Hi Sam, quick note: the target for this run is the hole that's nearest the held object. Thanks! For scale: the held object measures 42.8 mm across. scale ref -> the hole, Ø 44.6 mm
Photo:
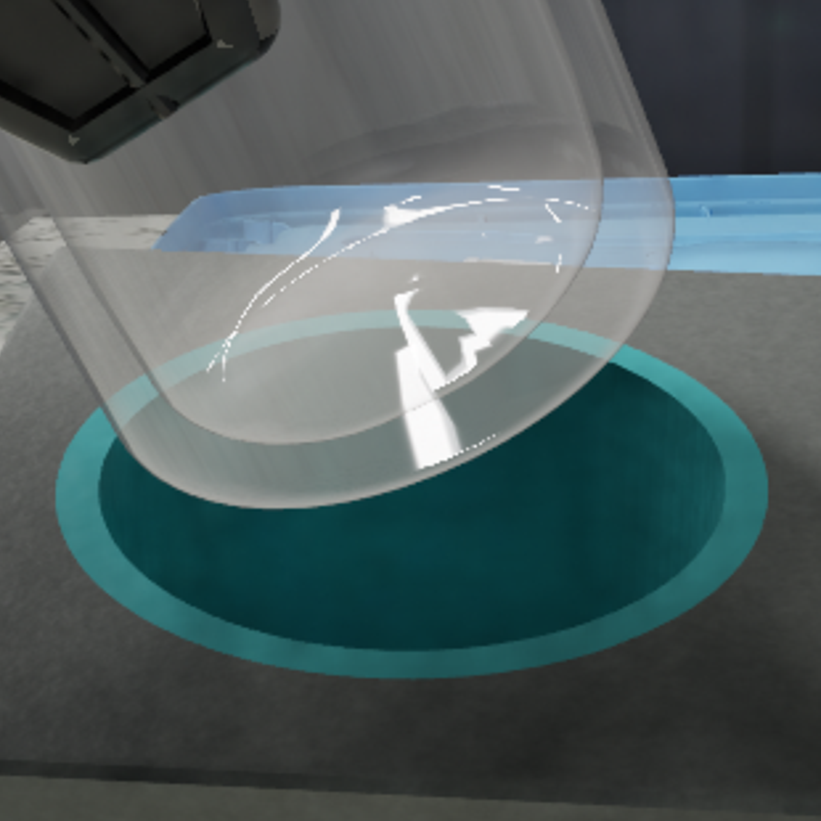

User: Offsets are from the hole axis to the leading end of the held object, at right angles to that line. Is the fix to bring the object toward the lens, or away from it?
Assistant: Toward the lens, 4.7 mm.
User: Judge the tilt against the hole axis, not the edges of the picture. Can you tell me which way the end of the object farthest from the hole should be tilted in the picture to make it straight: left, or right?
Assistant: Right
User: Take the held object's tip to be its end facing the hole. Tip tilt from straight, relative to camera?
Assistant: 5° away from the camera.
